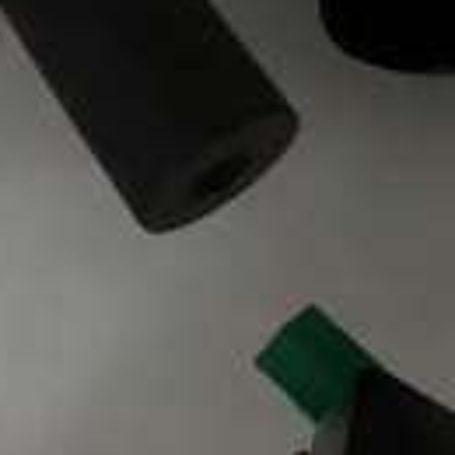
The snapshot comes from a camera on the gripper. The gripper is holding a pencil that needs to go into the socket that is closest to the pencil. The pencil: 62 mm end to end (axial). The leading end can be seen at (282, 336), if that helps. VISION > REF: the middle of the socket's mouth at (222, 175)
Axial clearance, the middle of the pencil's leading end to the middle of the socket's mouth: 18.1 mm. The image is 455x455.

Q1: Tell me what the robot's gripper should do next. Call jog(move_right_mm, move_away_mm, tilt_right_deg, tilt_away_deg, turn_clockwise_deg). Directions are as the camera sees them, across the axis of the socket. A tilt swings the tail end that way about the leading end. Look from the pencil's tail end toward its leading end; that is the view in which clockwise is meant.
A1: jog(4.3, 9.7, -11, 2, 0)
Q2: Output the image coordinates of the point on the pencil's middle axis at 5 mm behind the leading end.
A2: (324, 374)
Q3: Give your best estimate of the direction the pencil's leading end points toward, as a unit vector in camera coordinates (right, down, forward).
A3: [-0.73, -0.63, 0.29]
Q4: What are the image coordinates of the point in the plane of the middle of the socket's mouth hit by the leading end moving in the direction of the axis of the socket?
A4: (168, 175)
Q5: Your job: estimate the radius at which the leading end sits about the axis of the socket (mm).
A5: 10.6
